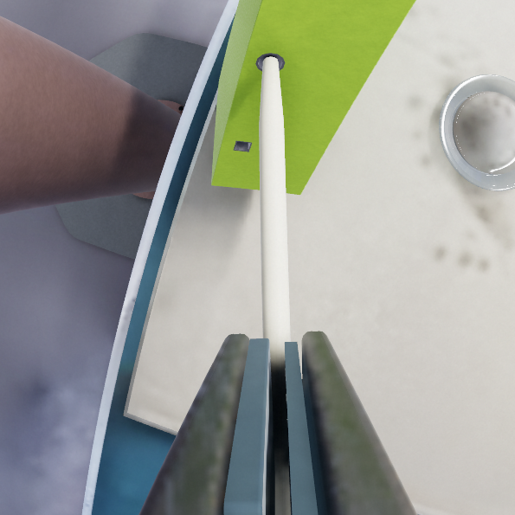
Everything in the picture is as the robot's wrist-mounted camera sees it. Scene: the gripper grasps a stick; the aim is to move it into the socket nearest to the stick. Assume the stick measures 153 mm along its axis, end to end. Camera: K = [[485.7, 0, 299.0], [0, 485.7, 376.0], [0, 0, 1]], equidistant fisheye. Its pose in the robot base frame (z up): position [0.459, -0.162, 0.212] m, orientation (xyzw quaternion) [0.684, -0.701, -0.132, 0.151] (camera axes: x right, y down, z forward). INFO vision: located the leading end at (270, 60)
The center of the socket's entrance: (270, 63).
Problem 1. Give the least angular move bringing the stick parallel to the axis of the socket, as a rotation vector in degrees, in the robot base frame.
[0, 5, 0]

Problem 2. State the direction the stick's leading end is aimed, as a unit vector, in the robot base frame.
[0.87, 0.01, -0.49]

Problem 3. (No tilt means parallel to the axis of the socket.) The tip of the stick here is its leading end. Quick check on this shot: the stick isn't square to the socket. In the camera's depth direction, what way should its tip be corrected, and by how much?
Away from the camera, 5°

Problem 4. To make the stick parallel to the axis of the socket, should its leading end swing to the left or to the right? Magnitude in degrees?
1° right

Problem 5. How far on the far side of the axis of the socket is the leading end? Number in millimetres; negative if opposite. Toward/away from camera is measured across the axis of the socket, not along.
-4.1

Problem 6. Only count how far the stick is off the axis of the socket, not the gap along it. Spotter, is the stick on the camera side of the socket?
Yes
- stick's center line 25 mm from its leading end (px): (271, 150)
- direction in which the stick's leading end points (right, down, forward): [-0.04, -0.99, 0.11]
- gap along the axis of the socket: 3.5 mm
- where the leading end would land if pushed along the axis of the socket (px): (270, 50)
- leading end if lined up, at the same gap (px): (270, 73)
